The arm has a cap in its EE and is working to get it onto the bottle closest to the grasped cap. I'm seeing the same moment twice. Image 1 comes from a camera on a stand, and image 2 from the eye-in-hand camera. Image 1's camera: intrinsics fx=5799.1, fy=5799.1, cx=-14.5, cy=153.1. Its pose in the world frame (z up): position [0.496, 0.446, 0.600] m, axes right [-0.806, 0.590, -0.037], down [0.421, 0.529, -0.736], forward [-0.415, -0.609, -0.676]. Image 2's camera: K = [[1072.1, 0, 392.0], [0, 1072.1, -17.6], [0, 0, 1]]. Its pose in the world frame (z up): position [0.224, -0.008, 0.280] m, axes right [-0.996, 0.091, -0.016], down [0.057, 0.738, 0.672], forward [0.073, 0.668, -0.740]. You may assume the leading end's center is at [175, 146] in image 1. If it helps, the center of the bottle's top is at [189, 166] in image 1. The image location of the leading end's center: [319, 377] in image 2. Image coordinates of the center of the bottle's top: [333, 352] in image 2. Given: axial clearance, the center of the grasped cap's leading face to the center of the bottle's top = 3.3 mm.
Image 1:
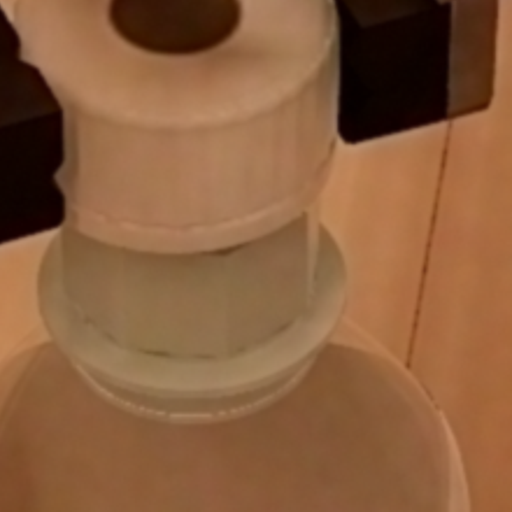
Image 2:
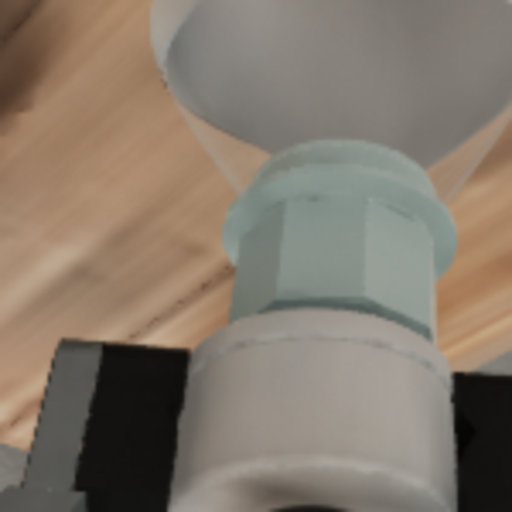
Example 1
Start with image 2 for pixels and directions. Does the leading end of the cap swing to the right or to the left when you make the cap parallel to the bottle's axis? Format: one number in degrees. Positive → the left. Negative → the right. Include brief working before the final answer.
Leading end at [319, 377]
10 mm back along its center line: [314, 461]
If it were straight, that would be at [313, 461]
The difference has a component of 1.8 px to the right
At about 8.91 px/mm, that's 1.8 / 8.91 = 0.2 mm
Its tail end leans asin(0.2 / 10) = 1° that way, so its leading end points to the left
So: -1
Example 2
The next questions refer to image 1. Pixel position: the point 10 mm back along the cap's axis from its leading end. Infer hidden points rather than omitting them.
[175, 69]
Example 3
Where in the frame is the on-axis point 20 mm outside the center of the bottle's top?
[186, 12]
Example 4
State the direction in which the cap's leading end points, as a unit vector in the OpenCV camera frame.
[0.02, 0.74, 0.67]
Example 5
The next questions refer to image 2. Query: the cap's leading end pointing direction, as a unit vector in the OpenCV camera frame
[0.00, -0.67, 0.74]
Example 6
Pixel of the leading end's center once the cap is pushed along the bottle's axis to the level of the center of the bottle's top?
[320, 351]
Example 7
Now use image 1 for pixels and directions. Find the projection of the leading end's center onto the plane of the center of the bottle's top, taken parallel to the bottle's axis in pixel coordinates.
[175, 171]
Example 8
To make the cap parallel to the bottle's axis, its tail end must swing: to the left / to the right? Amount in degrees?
left, 1°
